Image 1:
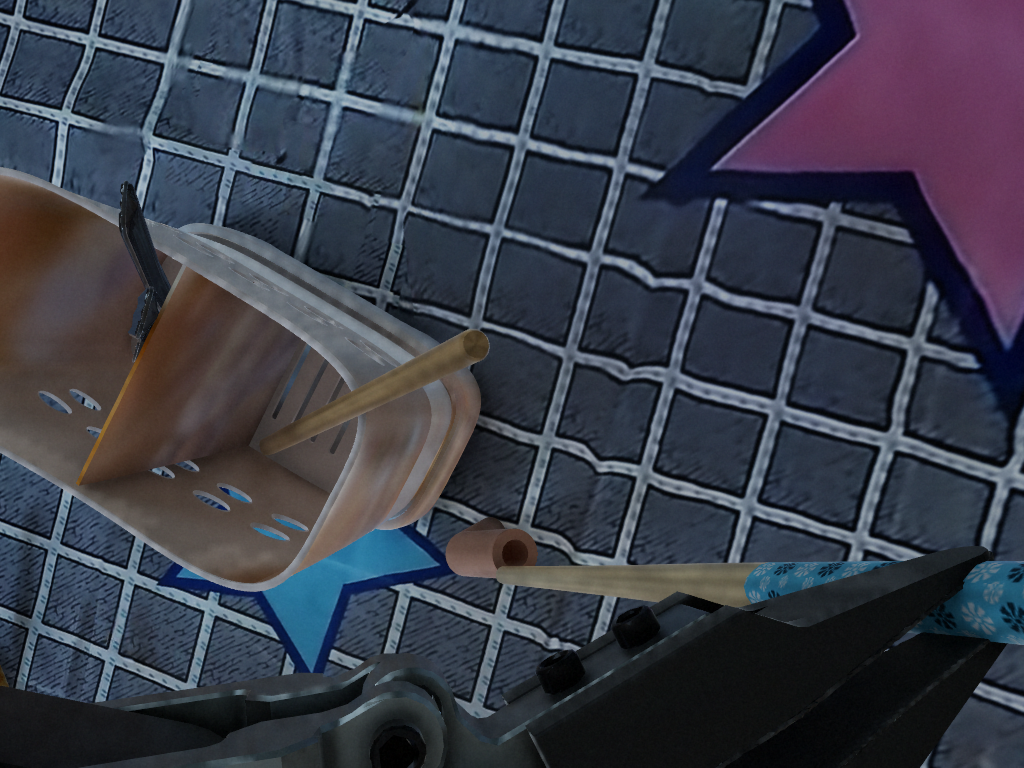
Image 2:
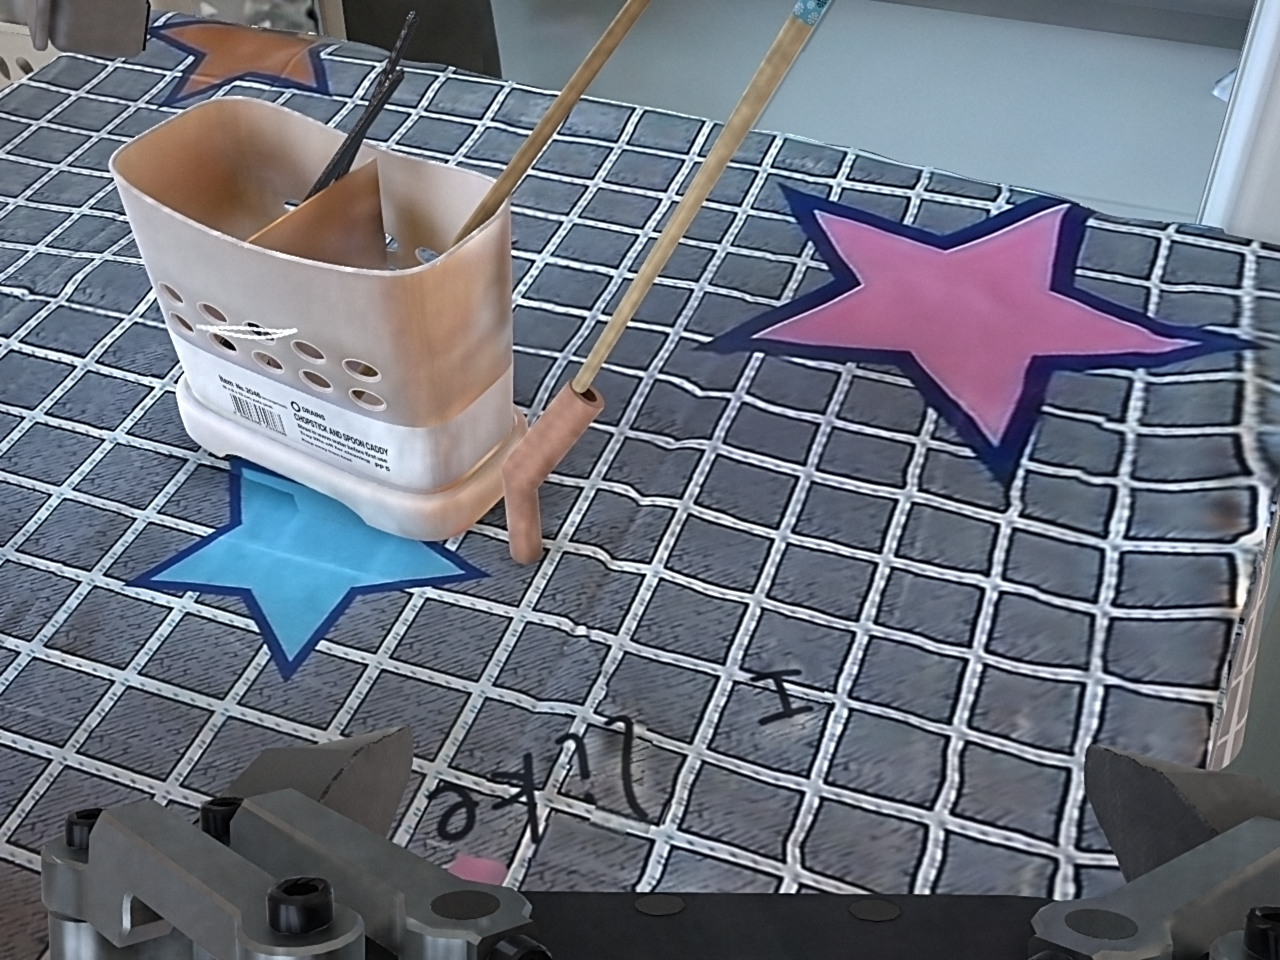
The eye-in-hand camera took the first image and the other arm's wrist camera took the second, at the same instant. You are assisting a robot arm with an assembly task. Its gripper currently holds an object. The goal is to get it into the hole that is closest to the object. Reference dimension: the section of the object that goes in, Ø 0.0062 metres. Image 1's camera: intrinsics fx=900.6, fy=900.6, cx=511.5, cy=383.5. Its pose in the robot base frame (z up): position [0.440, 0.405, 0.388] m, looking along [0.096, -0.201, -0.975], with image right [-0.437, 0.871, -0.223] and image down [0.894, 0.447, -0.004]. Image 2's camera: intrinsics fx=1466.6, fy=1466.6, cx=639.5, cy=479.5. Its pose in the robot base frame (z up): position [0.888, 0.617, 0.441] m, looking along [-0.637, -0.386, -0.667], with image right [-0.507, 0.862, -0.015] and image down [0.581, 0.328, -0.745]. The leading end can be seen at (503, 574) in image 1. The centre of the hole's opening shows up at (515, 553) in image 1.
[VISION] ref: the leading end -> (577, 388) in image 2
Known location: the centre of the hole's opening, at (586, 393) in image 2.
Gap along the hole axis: 0.0028 m
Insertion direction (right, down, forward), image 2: [-0.58, 0.68, 0.44]
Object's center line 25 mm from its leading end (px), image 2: (609, 337)
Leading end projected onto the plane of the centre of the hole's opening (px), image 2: (573, 394)
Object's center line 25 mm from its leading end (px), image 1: (526, 576)
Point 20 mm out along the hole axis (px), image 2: (616, 355)
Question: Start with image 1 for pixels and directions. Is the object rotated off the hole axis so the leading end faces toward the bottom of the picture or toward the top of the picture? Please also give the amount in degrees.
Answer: 0.3° down
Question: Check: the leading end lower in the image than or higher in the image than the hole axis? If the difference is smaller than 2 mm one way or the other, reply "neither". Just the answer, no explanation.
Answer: Lower
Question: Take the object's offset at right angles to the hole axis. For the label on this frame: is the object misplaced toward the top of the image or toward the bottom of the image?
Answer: Bottom
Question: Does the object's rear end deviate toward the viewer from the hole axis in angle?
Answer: Yes
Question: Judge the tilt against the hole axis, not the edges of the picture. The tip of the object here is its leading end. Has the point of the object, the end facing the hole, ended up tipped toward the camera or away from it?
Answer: Away from it
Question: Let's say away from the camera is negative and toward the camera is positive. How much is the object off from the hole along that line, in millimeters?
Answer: +5.4 mm
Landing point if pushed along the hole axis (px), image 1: (499, 574)
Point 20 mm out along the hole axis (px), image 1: (540, 553)
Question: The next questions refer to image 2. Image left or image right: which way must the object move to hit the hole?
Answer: Image right
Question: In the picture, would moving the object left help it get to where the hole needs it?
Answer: No
